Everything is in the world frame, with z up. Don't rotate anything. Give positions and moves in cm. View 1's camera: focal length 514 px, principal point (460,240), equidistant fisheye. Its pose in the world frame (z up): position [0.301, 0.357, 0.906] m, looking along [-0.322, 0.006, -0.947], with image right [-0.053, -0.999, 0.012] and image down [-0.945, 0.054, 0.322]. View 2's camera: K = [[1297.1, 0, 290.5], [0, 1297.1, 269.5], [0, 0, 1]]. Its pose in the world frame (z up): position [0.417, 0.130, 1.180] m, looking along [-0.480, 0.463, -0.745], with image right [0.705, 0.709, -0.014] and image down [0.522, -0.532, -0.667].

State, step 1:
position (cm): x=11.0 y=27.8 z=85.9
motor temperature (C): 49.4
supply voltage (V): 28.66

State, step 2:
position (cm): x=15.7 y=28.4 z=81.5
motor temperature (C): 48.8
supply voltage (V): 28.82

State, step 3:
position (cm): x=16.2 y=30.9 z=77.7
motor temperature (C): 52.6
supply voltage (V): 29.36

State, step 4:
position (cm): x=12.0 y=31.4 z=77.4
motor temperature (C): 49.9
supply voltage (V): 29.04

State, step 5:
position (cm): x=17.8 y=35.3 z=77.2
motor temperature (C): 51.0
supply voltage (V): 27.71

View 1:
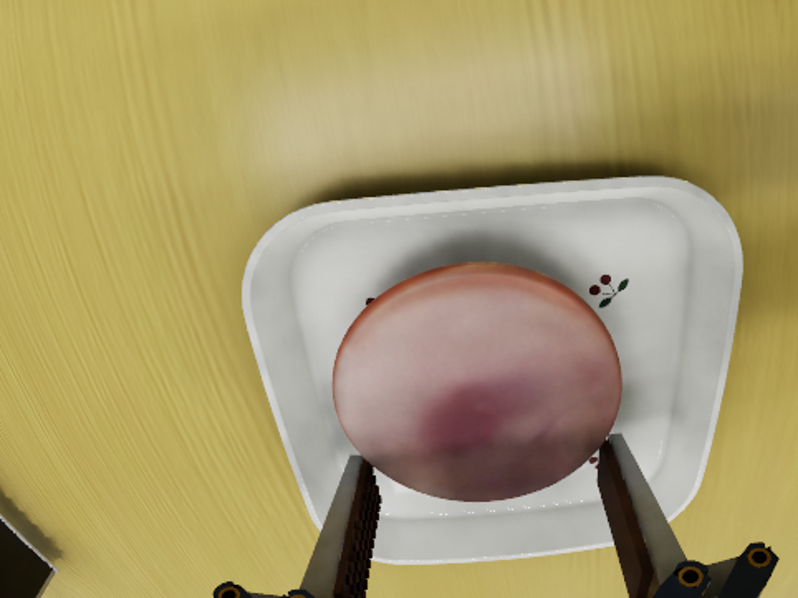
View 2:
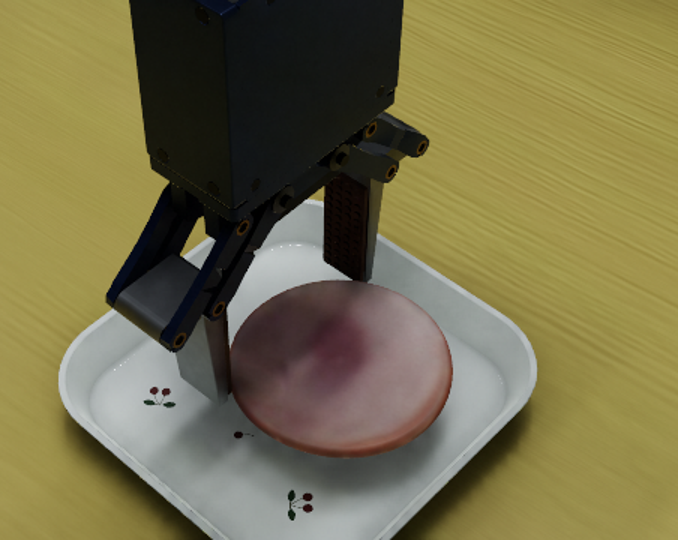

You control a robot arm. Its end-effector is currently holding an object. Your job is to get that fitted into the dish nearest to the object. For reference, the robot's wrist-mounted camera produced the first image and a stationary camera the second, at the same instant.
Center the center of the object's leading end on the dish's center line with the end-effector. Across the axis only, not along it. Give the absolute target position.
x=16.3 y=34.5 z=77.2
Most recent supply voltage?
27.71 V
